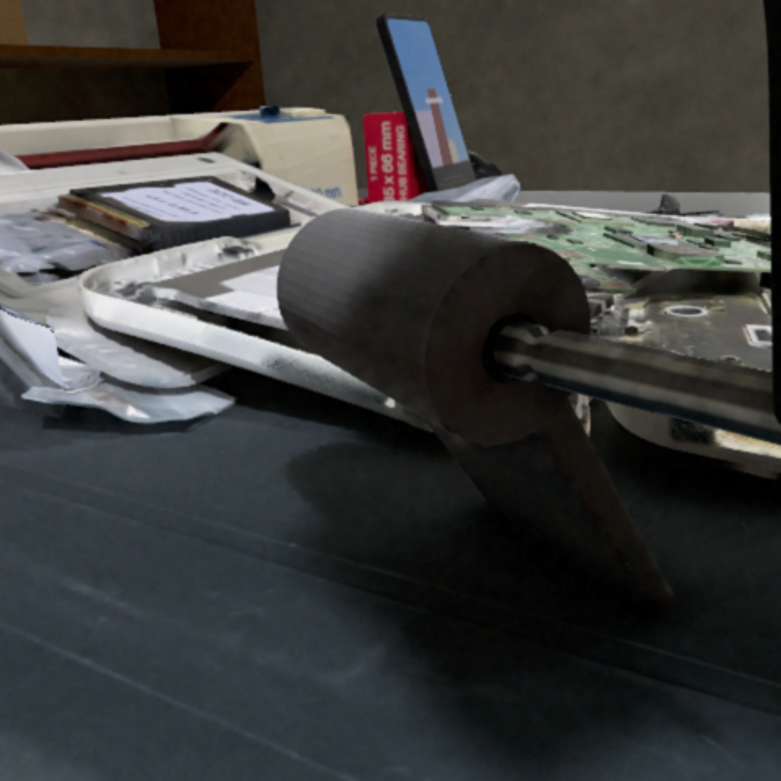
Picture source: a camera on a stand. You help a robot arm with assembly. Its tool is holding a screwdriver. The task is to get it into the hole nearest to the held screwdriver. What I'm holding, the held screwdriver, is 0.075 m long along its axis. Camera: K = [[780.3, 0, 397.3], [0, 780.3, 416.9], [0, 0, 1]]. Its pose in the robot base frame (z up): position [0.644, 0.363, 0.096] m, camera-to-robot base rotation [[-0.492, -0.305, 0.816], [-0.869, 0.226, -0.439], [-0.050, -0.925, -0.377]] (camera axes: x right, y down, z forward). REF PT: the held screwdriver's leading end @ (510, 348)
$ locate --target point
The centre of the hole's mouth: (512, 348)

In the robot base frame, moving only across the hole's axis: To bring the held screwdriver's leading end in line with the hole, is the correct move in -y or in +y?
-y

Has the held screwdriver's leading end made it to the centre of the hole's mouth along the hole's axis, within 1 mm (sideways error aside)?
Yes

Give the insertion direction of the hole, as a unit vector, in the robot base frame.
[1.00, 0.00, 0.00]

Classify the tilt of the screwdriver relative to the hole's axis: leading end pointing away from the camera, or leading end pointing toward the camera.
Toward

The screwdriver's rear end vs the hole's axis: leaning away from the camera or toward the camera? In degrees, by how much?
Away, 2°

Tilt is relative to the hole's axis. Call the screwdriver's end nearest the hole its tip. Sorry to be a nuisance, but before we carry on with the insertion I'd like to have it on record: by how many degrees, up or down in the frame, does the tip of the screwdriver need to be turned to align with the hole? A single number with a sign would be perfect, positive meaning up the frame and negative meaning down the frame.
+6°

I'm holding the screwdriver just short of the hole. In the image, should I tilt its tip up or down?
Up

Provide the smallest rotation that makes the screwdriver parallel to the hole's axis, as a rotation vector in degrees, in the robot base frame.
[0, -4, -4]
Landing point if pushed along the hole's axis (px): (508, 347)

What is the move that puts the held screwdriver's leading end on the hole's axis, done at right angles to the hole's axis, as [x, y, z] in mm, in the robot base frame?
[0.0, -0.7, -0.3]
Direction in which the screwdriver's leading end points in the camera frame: [-0.55, -0.22, 0.81]
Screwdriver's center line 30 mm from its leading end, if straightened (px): (674, 410)

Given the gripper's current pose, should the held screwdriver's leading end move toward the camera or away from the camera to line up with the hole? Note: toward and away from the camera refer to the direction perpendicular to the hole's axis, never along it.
Away

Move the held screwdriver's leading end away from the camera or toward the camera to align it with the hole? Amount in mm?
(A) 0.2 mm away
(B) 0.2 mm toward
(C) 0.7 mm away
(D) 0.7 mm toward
C
